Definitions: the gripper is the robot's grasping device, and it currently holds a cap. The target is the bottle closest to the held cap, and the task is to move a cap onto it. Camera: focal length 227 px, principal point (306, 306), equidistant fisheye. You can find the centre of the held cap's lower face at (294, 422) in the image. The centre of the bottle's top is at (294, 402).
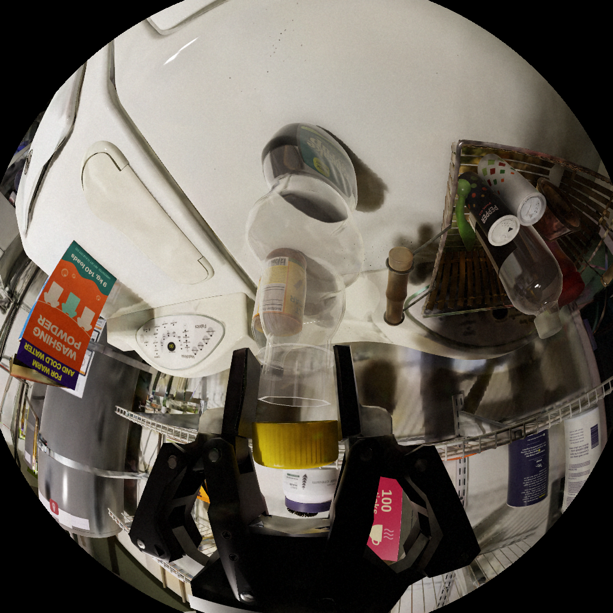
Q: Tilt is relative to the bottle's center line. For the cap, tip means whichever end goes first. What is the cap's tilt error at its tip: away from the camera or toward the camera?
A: The tip is off by 3° toward the camera.

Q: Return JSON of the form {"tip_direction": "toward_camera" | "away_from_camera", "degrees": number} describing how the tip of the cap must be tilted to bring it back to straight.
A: {"tip_direction": "away_from_camera", "degrees": 3}

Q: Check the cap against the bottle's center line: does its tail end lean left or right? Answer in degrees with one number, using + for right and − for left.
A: 5

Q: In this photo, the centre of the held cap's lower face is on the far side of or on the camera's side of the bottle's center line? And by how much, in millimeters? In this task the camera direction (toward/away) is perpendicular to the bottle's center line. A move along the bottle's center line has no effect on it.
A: Can't tell exactly from this view: probably between 3.0 mm to the camera's side and 12.0 mm to the far side. I'd look again from closer, or from another side.

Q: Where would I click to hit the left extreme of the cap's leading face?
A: (252, 421)

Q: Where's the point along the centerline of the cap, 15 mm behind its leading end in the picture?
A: (295, 457)

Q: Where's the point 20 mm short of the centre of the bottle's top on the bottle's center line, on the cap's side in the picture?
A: (291, 451)

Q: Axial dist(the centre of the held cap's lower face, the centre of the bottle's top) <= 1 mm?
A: No

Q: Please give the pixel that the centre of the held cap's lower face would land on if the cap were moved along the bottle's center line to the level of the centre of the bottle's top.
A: (295, 404)
